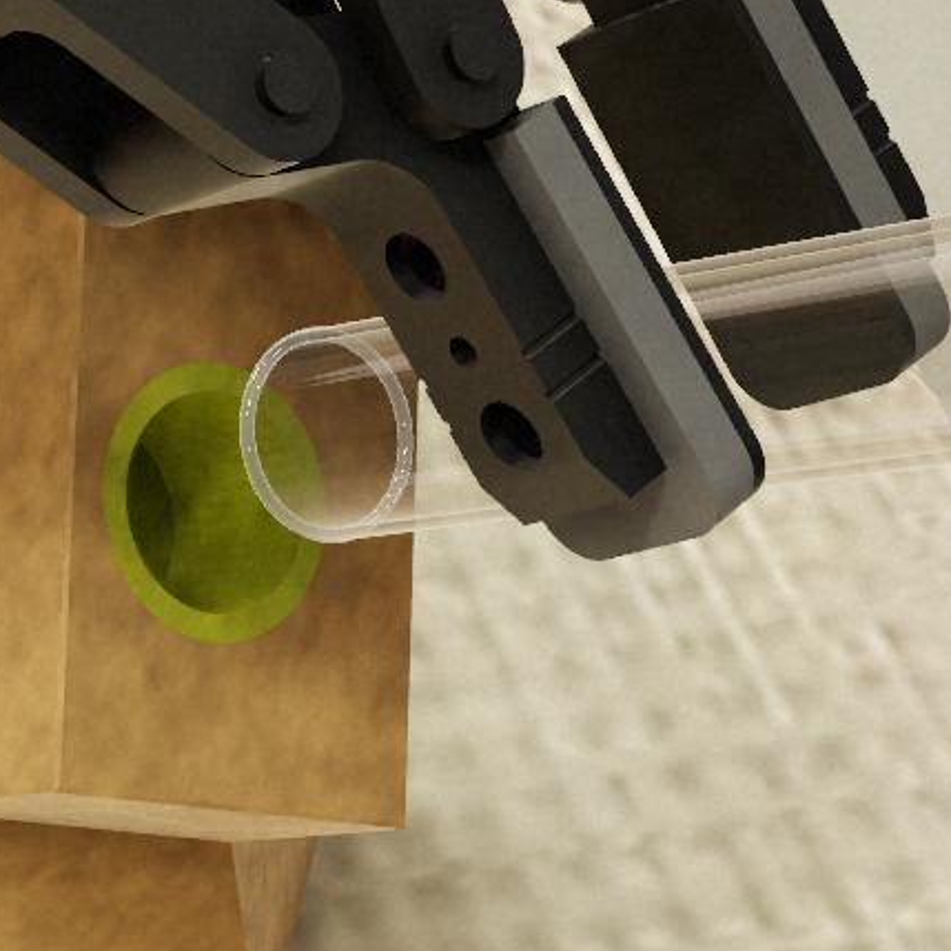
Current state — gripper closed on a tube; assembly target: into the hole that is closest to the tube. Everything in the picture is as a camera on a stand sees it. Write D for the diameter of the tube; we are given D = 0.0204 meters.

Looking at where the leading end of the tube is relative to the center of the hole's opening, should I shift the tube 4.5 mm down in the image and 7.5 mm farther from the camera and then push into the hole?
No. That move goes the wrong way. Move the tube 4.5 mm down in the image and 7.5 mm closer to the camera. Then push it straight in.
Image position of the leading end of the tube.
[323, 435]
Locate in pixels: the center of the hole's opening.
[216, 502]
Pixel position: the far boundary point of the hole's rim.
[302, 487]
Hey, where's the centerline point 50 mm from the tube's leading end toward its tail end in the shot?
[682, 380]
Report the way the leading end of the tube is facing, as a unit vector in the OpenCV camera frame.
[-0.62, 0.11, 0.78]
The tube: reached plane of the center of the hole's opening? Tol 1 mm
No
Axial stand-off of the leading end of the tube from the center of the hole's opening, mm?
8.2 mm
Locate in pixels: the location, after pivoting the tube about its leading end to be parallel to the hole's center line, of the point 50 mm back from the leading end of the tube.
[687, 371]
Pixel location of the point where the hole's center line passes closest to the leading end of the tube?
[270, 493]
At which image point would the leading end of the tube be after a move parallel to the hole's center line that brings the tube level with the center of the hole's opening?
[269, 444]
